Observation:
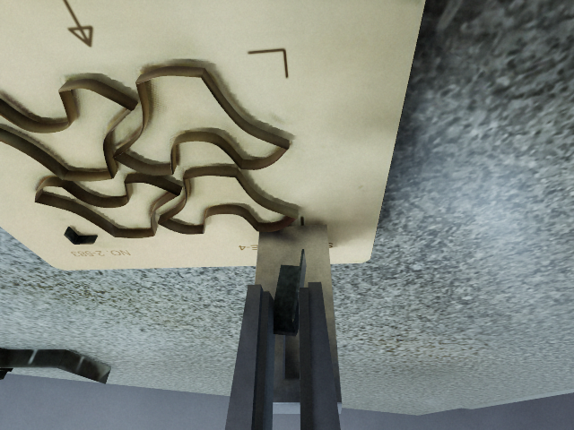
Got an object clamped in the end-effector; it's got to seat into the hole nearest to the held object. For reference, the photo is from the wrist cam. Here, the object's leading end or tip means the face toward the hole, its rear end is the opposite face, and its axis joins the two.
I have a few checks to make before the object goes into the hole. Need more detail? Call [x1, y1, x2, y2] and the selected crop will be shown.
[220, 250, 380, 410]
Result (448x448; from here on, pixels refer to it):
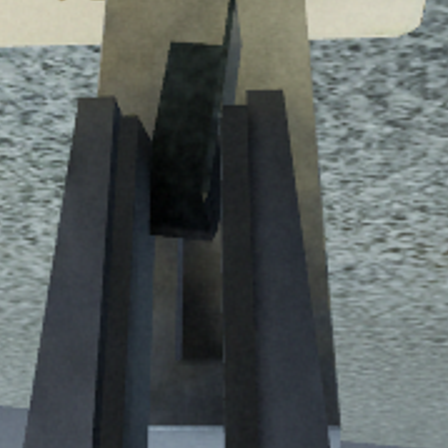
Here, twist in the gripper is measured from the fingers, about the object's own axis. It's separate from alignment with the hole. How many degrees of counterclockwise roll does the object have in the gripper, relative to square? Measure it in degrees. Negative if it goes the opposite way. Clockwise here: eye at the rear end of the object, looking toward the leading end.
-8
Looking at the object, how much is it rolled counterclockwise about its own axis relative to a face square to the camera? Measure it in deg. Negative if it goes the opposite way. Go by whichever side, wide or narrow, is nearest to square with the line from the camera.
-22
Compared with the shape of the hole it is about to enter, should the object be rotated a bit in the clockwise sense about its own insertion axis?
No
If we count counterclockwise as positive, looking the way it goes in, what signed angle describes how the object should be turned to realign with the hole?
8°
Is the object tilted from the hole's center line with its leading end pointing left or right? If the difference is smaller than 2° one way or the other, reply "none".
none
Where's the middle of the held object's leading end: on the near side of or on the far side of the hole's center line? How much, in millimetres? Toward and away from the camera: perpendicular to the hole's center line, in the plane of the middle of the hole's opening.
3.8 mm to the far side
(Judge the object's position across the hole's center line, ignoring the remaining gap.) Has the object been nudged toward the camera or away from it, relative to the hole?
Away from it
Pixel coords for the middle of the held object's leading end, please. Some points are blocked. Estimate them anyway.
[192, 135]
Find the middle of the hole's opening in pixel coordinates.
[220, 253]
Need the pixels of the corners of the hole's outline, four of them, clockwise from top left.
[179, 161], [261, 159], [268, 359], [175, 360]
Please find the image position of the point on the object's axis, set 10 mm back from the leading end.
[182, 96]
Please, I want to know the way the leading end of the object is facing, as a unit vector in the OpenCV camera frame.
[0.11, 0.64, 0.76]
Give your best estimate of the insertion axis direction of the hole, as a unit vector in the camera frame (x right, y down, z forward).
[0.11, 0.63, 0.76]
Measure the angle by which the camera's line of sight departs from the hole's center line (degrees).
18
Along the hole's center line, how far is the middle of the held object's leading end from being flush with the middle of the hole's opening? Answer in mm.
31.6 mm
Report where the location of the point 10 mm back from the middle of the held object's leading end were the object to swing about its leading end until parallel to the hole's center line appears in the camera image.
[183, 97]
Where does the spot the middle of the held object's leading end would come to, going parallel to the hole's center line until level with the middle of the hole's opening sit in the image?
[215, 227]
